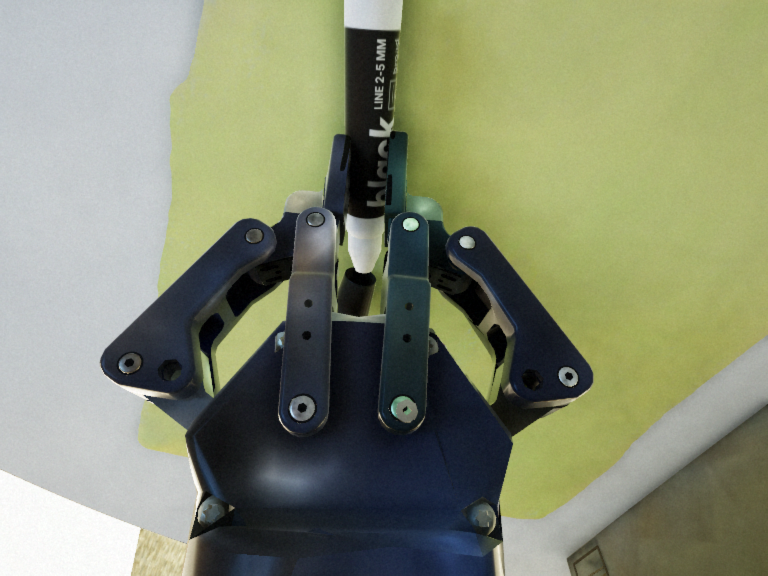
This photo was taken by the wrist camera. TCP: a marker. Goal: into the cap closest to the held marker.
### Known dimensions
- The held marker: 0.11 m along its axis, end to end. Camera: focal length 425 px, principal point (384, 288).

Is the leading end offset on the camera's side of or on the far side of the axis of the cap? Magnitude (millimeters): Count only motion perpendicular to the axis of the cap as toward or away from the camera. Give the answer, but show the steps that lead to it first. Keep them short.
Leading end at (363, 268), cap at (360, 276)
Gap along the axis ≈ 6.0 mm
Pushed straight in, it lands at (360, 279)
Its miss has a component of 2.4 px towards the camera
Scale that way ≈ 1.15 px/mm
Offset = 2.4 / 1.15 = 2.1 mm
=> 2.1 mm to the camera's side
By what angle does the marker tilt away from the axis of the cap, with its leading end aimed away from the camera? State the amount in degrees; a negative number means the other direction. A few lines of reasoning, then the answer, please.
If it were straight, the marker would be seen about 60° from end-on
It's seen about 58° from end-on
Its tail end leans 60 - 58 = 2° towards the camera, so its leading end points away from the camera
=> 2
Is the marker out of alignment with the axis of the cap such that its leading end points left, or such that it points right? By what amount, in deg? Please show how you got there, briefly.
Leading end at (363, 268)
50 mm back along its center line: (368, 157)
If it were straight, that would be at (397, 161)
The difference has a component of 28.9 px left
At about 2.62 px/mm, that's 28.9 / 2.62 = 11.0 mm
Its tail end leans asin(11.0 / 50) = 13° that way, so its leading end points right
=> 13 deg right
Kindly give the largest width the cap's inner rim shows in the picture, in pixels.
32
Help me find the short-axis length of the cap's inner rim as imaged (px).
17
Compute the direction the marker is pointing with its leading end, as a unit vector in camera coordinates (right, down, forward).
[-0.06, 0.82, 0.57]
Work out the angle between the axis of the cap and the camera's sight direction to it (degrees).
58
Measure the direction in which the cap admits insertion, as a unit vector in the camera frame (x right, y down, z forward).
[-0.28, 0.80, 0.53]
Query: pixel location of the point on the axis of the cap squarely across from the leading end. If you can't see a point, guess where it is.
(363, 265)
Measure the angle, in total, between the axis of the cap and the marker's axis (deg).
13
